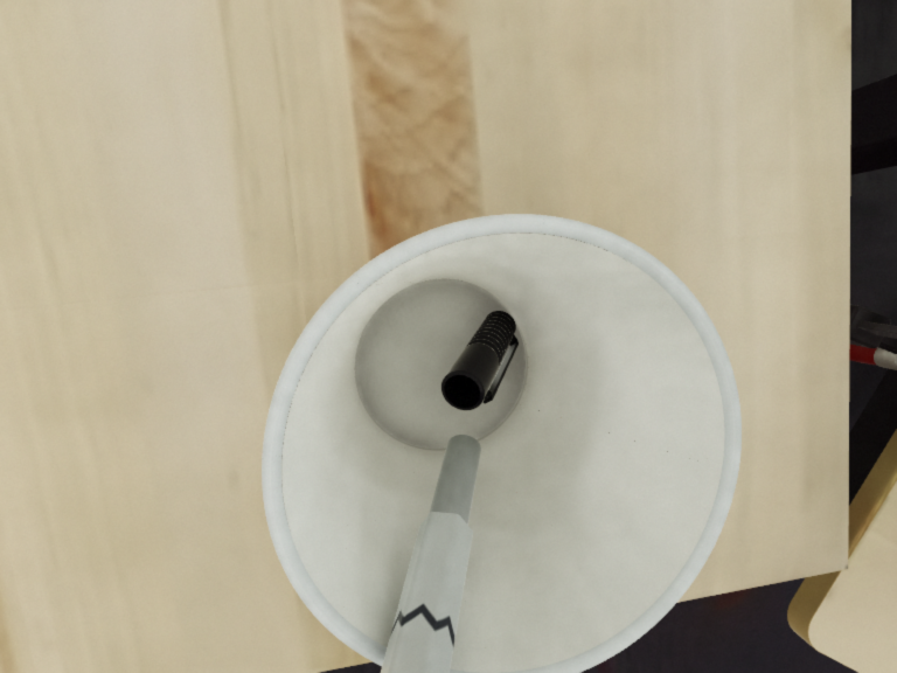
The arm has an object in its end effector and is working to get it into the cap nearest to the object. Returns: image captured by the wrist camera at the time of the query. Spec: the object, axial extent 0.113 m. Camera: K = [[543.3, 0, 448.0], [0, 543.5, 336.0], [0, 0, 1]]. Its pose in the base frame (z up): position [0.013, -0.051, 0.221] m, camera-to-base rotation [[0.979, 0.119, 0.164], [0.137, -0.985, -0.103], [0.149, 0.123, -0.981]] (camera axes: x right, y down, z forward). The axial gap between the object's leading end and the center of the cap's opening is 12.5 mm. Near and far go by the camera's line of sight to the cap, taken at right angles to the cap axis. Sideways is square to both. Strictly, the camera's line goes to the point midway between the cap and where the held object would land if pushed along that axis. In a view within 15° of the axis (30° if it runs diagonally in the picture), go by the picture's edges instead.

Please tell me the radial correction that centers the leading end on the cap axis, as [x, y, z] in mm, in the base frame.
[-5.5, 8.2, 0.9]
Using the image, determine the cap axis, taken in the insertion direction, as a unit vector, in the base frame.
[0.39, 0.36, -0.85]
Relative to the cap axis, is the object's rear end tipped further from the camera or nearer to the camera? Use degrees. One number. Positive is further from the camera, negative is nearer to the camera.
0.0
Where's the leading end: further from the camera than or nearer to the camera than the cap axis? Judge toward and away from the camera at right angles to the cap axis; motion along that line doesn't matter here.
further
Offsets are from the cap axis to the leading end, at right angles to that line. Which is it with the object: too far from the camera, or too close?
Too far from the camera, 6.6 mm.
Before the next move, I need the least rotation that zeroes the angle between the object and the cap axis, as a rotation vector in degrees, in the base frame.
[-2, -8, -4]
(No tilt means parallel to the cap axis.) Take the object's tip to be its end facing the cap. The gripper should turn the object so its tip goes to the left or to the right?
So the tip goes to the right.
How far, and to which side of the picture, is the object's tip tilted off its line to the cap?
8.9° to the left
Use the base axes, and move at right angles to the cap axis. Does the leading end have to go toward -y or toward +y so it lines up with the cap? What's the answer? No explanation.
+y
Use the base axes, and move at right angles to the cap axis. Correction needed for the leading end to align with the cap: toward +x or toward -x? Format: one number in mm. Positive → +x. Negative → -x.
-5.5
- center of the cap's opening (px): [462, 391]
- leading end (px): [464, 448]
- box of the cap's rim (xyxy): [444, 374, 480, 407]
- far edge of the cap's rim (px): [455, 405]
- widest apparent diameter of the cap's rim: 38 px
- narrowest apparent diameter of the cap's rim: 31 px
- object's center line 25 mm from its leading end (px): [447, 523]
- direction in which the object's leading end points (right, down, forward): [0.17, -0.48, 0.86]
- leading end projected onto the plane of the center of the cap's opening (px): [476, 421]
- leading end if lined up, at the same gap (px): [447, 416]
